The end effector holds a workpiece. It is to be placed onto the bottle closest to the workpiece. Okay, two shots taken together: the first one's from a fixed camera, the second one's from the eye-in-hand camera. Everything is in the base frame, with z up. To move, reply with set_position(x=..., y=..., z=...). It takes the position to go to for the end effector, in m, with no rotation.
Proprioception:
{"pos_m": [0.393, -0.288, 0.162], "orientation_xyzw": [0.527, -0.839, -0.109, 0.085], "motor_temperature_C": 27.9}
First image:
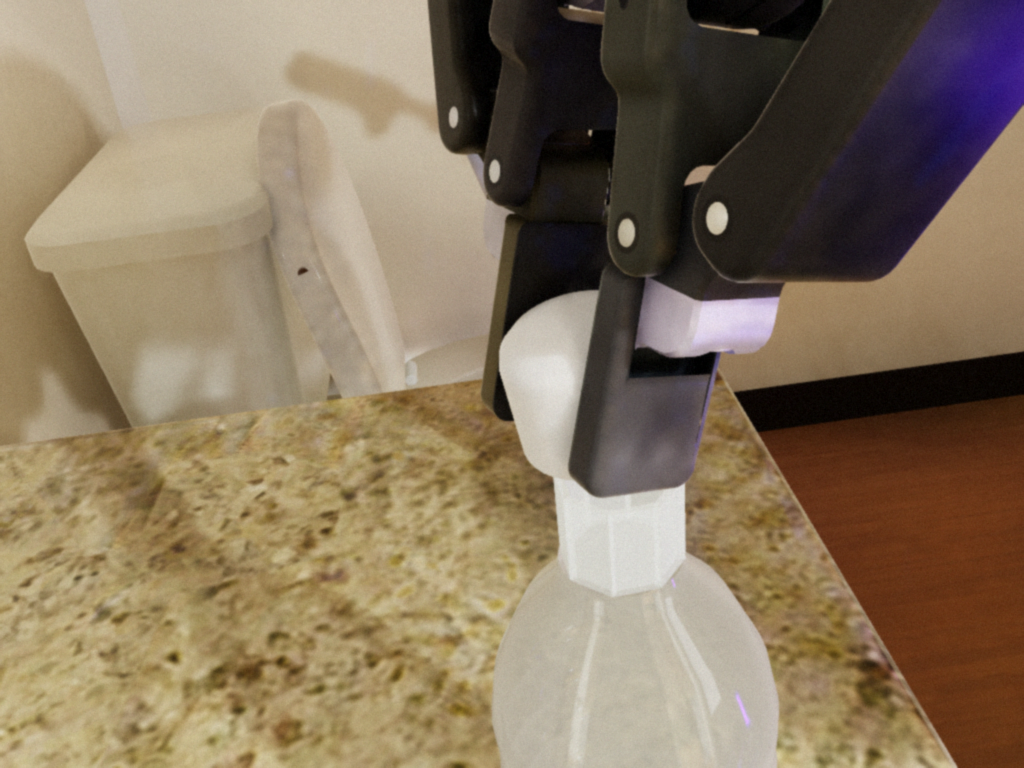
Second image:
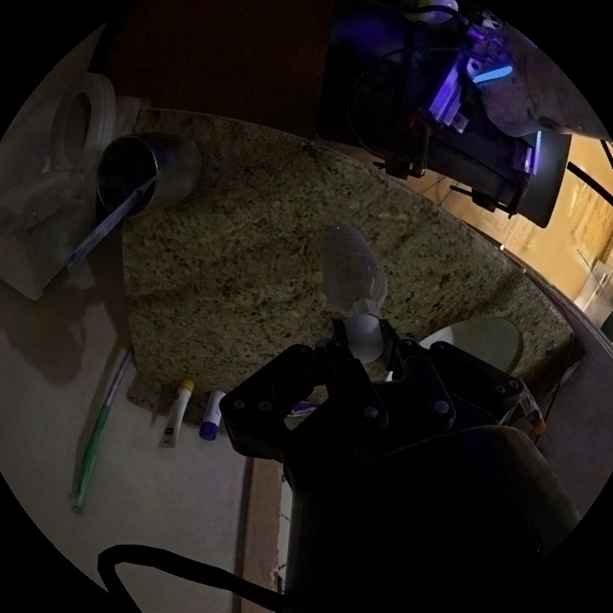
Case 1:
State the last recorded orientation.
[0.527, -0.839, -0.109, 0.085]

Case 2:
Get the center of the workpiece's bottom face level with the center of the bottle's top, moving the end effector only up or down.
set_position(x=0.393, y=-0.288, z=0.157)

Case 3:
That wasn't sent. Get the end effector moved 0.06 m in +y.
set_position(x=0.393, y=-0.228, z=0.162)
